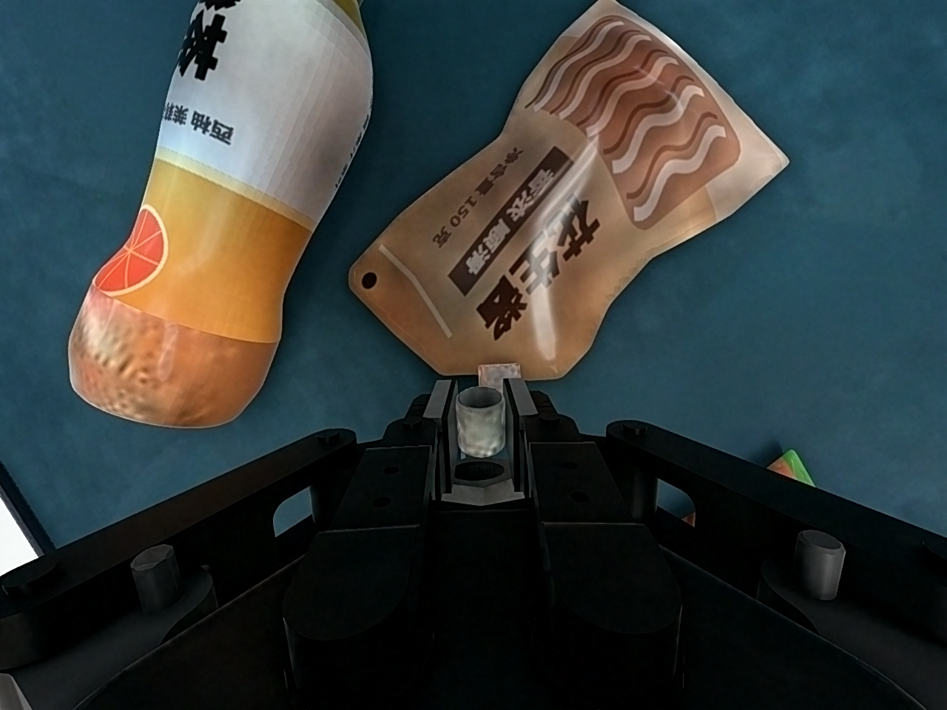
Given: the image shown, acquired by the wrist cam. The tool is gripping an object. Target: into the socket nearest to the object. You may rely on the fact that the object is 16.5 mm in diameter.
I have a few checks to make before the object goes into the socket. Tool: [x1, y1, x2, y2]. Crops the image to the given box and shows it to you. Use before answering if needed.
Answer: [390, 360, 530, 500]
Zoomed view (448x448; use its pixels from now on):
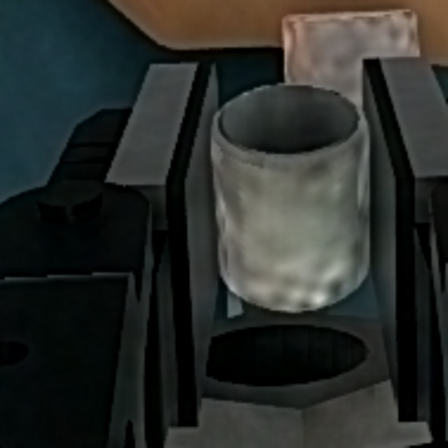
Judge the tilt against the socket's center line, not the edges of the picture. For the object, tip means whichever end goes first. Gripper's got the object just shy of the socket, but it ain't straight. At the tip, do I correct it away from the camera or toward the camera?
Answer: Toward
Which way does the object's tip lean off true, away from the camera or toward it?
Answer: Away
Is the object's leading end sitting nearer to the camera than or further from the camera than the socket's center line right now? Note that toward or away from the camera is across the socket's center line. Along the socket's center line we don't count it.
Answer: further
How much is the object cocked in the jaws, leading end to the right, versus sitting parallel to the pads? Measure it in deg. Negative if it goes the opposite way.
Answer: 0
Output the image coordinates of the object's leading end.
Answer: [294, 269]
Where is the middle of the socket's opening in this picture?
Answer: [279, 353]
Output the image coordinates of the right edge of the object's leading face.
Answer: [370, 266]
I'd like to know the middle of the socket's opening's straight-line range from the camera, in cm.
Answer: 14.3 cm
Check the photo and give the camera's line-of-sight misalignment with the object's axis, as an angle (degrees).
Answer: 52°
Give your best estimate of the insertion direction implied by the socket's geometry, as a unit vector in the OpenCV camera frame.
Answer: [0.04, 1.00, 0.06]
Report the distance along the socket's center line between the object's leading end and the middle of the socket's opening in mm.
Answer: 7.6 mm
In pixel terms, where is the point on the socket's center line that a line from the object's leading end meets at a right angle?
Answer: [275, 282]
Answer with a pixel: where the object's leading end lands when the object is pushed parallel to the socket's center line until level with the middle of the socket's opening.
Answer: [297, 337]
